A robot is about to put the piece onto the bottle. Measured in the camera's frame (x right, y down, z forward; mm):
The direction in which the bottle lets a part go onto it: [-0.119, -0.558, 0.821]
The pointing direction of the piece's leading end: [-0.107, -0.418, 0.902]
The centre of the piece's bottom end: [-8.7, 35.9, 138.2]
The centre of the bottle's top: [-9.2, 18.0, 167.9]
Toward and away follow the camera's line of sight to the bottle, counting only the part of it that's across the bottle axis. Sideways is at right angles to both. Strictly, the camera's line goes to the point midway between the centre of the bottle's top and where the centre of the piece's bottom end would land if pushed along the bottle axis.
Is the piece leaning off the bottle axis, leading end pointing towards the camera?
no
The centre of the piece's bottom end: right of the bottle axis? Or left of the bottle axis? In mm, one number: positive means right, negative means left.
-3.6
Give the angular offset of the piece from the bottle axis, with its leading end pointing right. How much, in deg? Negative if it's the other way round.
0
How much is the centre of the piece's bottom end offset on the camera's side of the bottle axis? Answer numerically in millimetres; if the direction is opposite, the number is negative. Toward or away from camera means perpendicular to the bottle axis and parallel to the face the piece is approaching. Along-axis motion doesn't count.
2.1
